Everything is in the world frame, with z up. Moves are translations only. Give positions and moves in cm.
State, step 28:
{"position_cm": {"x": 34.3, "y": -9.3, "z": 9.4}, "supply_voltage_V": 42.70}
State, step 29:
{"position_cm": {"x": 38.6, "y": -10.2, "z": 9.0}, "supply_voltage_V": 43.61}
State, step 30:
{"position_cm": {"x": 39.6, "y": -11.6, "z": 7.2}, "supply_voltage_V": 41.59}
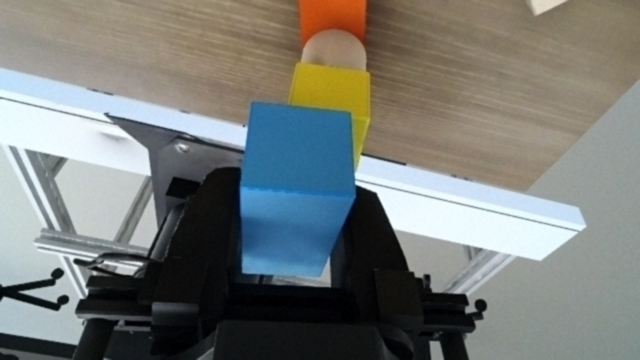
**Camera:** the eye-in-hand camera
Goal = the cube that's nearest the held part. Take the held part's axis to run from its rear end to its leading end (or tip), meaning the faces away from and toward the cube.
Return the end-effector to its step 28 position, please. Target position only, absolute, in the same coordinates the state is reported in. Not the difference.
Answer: {"x": 34.3, "y": -9.3, "z": 9.4}
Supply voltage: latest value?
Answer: 41.59 V
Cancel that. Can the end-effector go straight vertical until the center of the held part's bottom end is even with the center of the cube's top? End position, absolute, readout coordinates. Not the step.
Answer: {"x": 39.6, "y": -11.6, "z": 6.1}
